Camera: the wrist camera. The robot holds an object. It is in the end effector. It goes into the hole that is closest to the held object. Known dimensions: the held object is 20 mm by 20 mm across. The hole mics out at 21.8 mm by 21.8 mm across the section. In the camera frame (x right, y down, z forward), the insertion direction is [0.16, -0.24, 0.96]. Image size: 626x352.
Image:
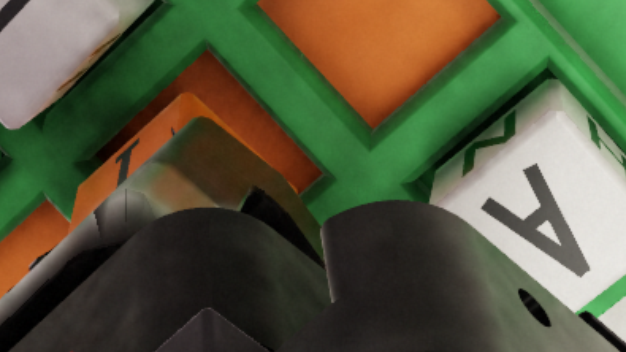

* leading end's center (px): (188, 189)
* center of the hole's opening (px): (202, 171)
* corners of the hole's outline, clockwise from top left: (74, 163), (204, 41), (333, 179), (200, 296)
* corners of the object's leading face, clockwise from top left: (73, 187), (187, 84), (302, 190), (189, 286)
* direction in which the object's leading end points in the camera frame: [0.01, -0.46, 0.89]
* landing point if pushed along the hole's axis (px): (195, 180)
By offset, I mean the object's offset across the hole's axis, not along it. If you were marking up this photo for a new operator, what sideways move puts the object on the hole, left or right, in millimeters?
Right, 1 mm
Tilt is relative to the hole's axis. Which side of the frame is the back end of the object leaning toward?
Right
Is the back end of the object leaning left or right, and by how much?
Right, 8°
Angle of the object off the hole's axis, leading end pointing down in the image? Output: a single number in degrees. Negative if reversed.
-13
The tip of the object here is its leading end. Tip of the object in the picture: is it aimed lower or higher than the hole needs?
higher
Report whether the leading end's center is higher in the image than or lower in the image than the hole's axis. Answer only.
lower
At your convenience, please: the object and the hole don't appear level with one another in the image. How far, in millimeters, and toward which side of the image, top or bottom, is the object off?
Toward the bottom, 1 mm
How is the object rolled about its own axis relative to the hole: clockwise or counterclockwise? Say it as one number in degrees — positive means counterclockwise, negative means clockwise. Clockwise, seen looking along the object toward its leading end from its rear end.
0
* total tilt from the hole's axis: 16 deg
